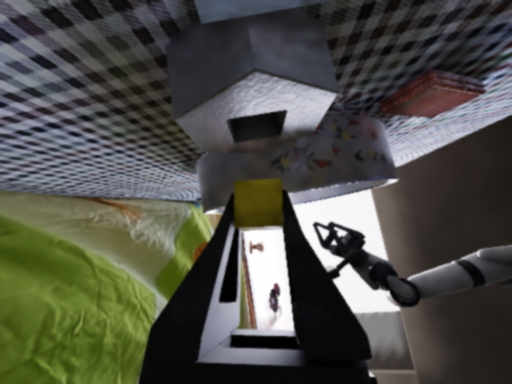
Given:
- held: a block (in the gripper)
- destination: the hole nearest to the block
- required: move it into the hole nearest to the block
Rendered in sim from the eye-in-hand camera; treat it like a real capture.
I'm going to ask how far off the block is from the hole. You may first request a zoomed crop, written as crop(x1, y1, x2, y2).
crop(180, 60, 360, 240)
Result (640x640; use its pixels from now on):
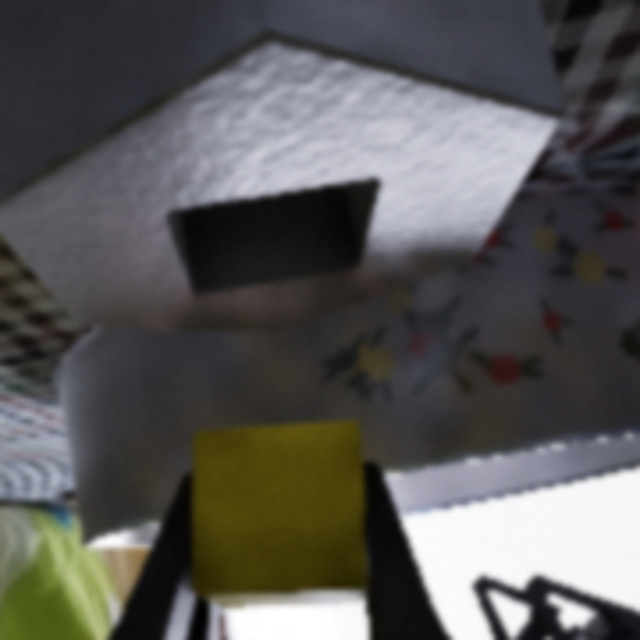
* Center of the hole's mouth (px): (274, 243)
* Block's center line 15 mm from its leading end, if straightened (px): (296, 530)
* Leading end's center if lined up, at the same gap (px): (305, 424)
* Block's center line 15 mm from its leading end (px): (285, 530)
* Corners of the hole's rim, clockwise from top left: (163, 211), (383, 175), (359, 268), (192, 295)
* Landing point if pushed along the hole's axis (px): (256, 291)
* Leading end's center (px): (282, 447)
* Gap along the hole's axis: 2.96 cm

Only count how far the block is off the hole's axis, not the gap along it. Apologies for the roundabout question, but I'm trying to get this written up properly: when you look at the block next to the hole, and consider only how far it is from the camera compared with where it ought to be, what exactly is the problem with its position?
It's too far from the camera

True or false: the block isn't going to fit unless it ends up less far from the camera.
True
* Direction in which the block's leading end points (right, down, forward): [-0.03, -0.96, 0.27]

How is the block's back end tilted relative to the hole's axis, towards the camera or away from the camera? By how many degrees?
8.8° towards

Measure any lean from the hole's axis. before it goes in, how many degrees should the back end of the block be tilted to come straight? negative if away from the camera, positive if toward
-8.8°

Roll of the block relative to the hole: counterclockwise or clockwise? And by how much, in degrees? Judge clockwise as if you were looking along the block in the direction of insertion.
4.5° counterclockwise
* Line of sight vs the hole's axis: 64.6°
